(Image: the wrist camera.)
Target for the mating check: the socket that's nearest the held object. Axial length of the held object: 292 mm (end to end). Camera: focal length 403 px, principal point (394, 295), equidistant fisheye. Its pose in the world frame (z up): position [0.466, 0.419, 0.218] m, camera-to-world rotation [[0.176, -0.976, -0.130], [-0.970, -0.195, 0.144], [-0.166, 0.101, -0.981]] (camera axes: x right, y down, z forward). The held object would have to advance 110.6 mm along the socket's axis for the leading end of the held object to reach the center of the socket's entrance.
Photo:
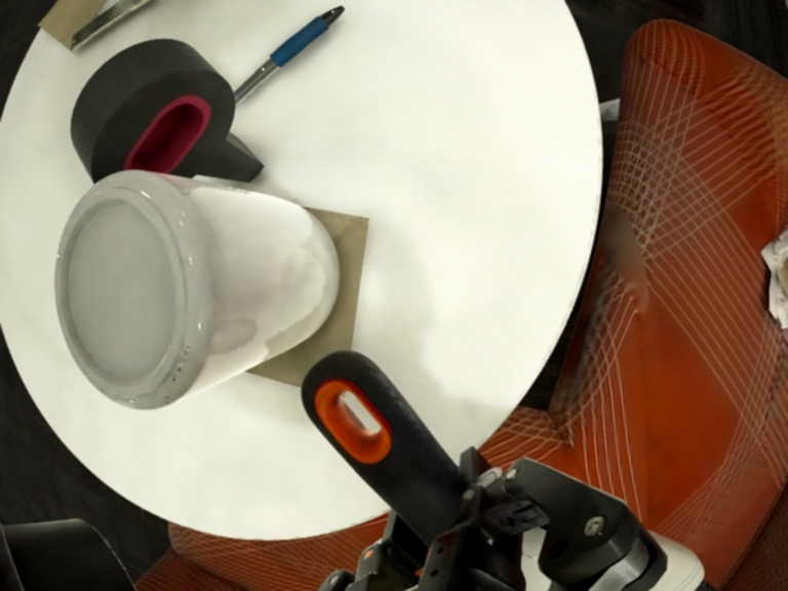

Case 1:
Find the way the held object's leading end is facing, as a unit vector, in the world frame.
[0.60, 0.80, 0.00]

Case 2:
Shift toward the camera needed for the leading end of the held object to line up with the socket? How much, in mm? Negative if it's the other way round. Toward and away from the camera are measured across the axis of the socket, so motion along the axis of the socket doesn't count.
31

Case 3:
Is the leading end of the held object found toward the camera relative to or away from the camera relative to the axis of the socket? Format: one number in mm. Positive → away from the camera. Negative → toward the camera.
31

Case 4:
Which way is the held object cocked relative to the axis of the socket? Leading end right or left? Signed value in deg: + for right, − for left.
1

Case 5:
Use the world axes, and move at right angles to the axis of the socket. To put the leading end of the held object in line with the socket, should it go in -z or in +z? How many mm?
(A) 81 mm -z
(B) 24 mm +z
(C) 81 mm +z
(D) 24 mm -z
B

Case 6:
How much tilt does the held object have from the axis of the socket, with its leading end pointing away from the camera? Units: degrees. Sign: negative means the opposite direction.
0

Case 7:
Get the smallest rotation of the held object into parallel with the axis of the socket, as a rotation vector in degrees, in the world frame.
[0, 0, 1]
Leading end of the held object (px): (316, 362)
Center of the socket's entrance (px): (167, 142)
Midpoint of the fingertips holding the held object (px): (445, 486)
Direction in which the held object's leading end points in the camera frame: [-0.67, -0.74, 0.04]
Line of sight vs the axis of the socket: 50°
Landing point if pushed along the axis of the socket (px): (172, 188)
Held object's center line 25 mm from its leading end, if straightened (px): (356, 405)
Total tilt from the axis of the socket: 1°
